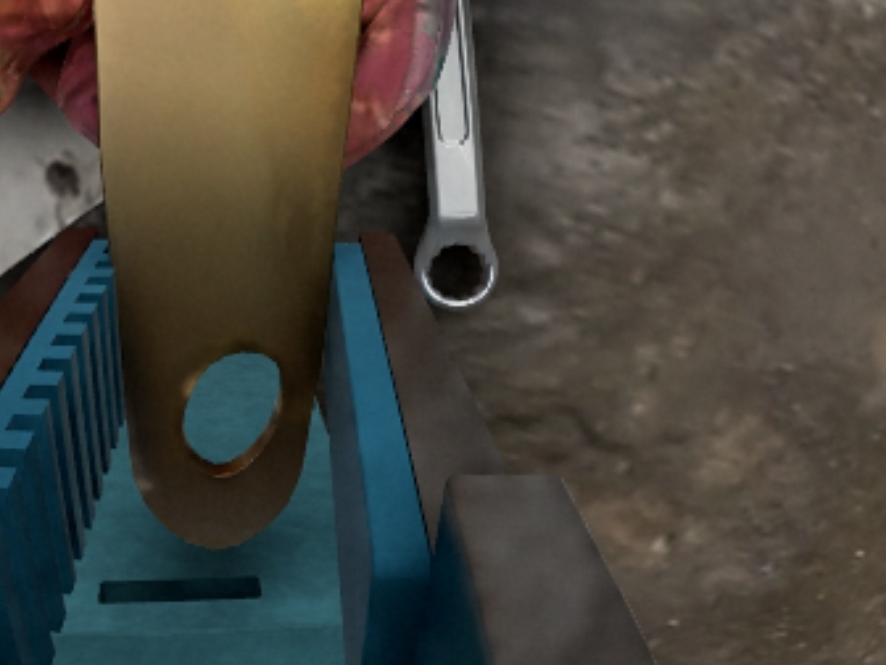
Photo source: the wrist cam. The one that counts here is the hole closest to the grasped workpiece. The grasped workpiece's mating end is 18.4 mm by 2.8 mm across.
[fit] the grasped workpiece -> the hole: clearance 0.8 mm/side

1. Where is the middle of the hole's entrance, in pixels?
[179, 590]
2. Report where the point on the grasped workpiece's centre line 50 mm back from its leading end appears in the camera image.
[217, 88]
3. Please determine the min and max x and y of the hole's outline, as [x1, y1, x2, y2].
[97, 575, 261, 603]
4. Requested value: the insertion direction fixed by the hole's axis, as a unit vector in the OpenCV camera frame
[-0.03, 0.91, 0.41]
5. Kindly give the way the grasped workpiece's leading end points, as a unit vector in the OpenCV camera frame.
[-0.04, 0.90, 0.44]
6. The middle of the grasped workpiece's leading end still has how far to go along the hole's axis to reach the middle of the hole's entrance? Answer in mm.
9.0 mm
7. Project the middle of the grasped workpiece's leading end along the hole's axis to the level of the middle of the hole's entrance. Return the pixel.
[219, 602]
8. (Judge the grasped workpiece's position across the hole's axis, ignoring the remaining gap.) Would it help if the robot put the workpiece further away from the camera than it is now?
Yes
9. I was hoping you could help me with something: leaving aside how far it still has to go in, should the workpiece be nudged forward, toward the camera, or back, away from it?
back
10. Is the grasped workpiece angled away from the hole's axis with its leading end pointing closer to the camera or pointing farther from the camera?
farther
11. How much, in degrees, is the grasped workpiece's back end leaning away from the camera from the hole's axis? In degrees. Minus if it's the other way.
-1.7
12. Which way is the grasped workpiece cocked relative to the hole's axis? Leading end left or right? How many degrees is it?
left, 0.5 deg
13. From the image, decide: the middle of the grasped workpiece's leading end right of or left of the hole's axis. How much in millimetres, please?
right, 4.8 mm
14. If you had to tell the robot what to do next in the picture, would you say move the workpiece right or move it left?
I'd say move it left.
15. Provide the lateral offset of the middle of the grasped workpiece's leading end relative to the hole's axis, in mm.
5.5 mm
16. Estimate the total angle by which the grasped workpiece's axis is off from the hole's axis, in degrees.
1.8 deg
